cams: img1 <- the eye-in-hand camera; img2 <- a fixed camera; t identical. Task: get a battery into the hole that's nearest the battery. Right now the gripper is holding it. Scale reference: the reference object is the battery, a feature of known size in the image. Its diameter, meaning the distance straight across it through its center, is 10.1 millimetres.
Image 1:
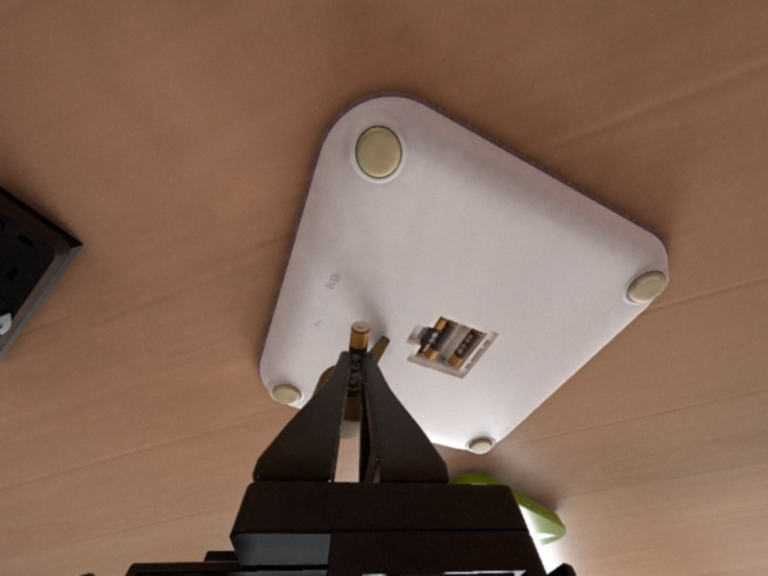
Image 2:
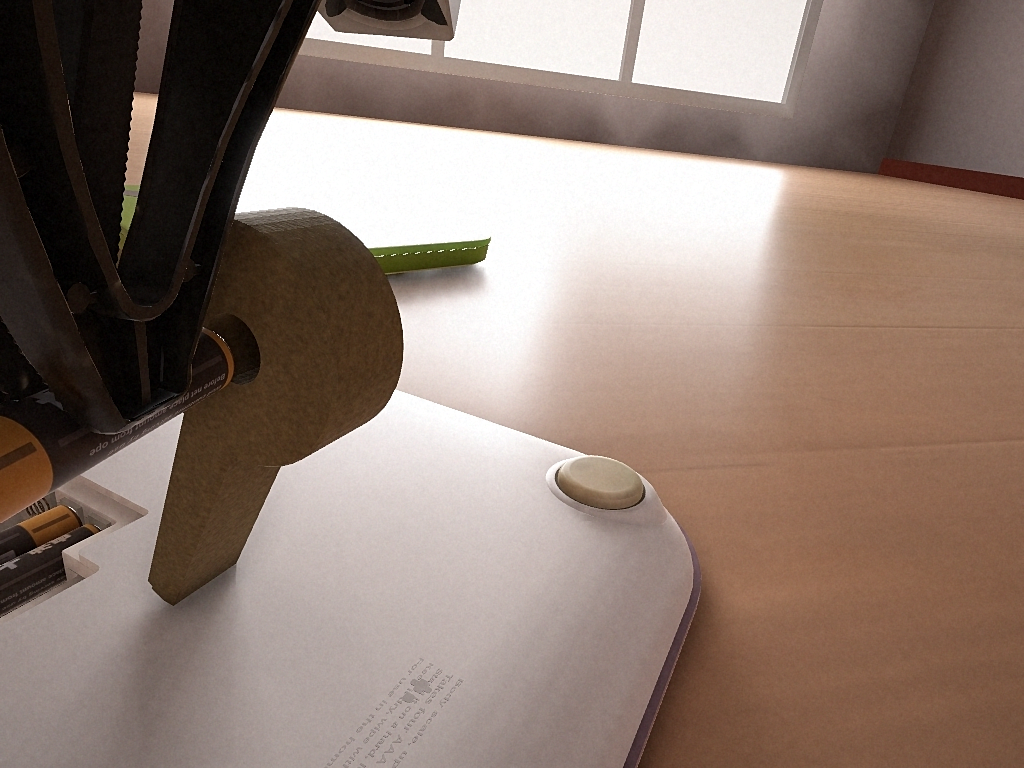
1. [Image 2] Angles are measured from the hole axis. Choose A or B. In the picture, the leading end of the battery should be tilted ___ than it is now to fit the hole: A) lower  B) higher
A

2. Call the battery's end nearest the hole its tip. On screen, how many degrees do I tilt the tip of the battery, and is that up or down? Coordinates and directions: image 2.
6°, down

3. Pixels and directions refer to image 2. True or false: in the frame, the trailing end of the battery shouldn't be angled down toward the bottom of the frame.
True

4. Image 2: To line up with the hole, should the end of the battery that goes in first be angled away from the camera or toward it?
toward
